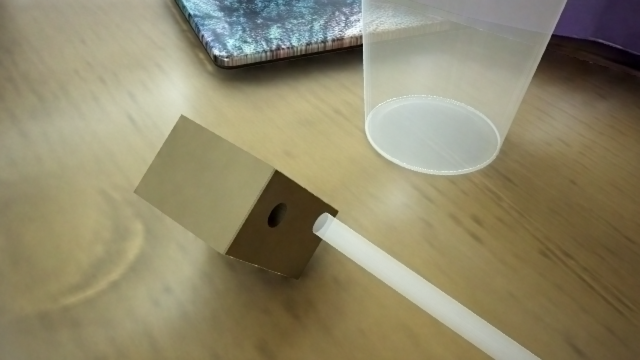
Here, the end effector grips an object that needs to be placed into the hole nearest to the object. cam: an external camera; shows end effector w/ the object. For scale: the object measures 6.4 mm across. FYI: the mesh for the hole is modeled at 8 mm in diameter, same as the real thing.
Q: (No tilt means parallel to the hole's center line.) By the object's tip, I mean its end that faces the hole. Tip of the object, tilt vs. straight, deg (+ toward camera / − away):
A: 3°
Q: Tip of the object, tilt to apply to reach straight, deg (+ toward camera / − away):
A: -3°
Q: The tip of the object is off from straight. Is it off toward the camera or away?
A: toward
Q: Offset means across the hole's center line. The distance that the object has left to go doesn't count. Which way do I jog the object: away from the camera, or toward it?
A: away
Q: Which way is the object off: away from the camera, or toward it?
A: toward
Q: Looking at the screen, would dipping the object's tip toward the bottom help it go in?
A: Yes
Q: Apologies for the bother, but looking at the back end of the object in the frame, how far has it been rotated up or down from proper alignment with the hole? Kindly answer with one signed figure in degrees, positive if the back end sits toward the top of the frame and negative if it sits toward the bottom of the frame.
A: -3°
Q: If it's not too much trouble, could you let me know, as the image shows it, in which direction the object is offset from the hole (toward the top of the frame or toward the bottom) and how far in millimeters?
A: Toward the top of the frame, 4.5 mm
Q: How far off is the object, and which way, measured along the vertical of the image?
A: 4.5 mm toward the top
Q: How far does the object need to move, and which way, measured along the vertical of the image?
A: 4.5 mm toward the bottom
